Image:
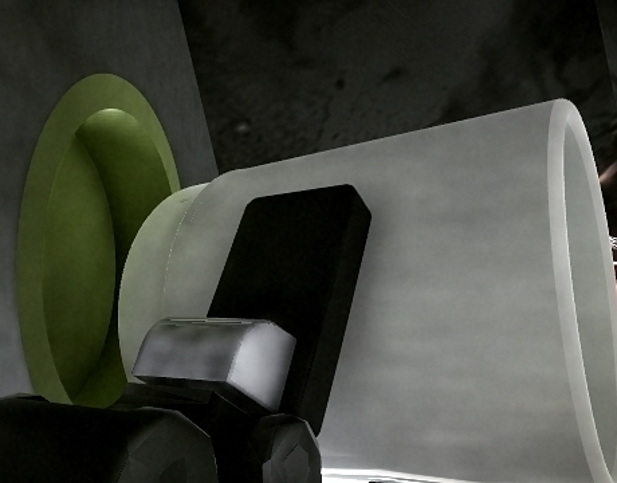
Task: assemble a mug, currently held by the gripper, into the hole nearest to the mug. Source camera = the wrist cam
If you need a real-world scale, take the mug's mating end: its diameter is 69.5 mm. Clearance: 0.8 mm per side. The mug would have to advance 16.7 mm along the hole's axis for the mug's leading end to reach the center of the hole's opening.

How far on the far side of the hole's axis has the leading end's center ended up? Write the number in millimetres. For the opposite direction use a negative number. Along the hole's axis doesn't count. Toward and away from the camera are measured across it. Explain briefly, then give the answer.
Leading end at (216, 318), hole at (127, 266)
Gap along the axis ≈ 16.7 mm
Pushed straight in, it lands at (152, 318)
Its miss has a component of 26.0 px to the far side
Scale that way ≈ 1.65 px/mm
Offset = 26.0 / 1.65 = 15.8 mm
=> 15.8
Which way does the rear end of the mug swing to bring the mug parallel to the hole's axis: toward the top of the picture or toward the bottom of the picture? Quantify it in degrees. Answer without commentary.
4° down
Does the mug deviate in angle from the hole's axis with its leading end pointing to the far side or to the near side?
Far side
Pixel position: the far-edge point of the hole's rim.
(179, 272)
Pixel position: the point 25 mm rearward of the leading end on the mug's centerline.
(302, 312)
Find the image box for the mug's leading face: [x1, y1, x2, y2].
[114, 187, 287, 459]
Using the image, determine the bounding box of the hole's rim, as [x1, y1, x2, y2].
[41, 108, 179, 428]
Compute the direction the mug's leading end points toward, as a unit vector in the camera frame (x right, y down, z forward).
[-0.85, 0.12, 0.52]
